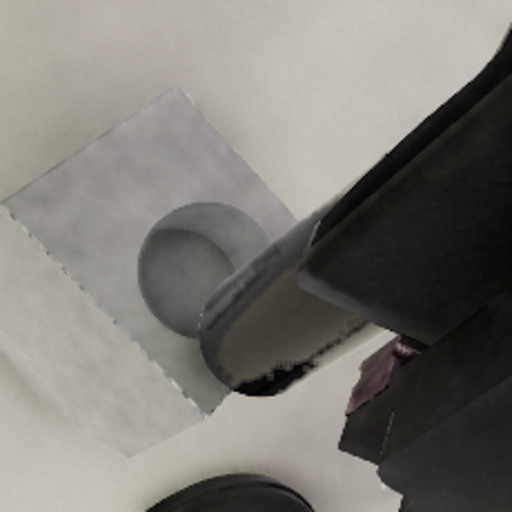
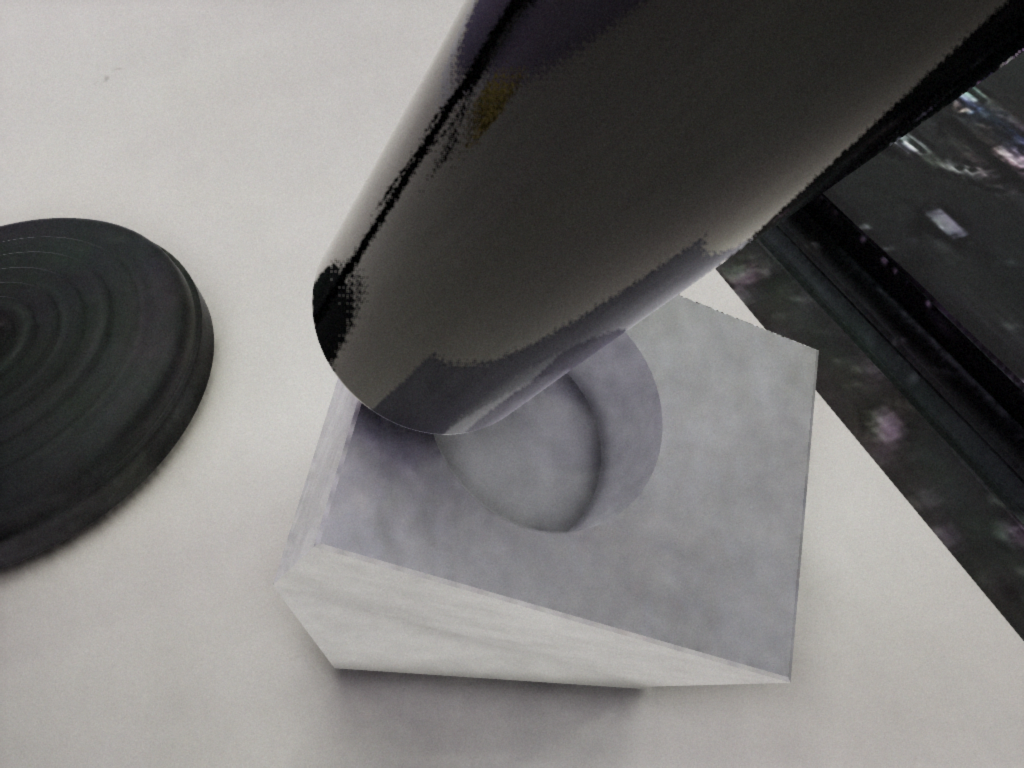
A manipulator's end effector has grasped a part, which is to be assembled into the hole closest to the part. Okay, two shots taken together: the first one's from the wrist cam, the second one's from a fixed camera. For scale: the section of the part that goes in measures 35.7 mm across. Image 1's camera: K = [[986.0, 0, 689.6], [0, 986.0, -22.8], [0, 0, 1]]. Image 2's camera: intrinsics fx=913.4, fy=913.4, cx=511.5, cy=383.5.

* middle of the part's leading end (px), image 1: (261, 332)
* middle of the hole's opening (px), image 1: (210, 268)
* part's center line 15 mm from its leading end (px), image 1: (285, 315)
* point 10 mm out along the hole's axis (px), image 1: (228, 257)
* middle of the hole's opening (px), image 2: (550, 405)
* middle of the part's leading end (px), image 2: (429, 321)
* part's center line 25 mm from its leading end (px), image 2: (499, 244)
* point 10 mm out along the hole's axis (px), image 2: (576, 385)
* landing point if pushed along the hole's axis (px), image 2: (421, 332)
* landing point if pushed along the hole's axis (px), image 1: (253, 337)
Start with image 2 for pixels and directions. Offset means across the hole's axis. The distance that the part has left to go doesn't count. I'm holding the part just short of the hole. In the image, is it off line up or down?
up
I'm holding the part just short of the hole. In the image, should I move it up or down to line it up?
down
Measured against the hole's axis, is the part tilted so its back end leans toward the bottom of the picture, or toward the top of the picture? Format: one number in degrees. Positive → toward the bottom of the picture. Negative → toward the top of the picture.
-1
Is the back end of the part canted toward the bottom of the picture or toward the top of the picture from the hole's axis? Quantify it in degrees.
up, 1°
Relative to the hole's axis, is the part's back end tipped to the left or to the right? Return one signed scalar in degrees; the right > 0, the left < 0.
4
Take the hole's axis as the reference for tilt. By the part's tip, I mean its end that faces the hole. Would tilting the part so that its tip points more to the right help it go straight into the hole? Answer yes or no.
yes
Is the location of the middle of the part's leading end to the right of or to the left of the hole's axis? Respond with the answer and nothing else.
left
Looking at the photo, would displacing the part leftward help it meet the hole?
No
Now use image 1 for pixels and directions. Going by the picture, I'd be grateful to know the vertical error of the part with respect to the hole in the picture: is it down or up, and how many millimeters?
Down, 22.8 mm
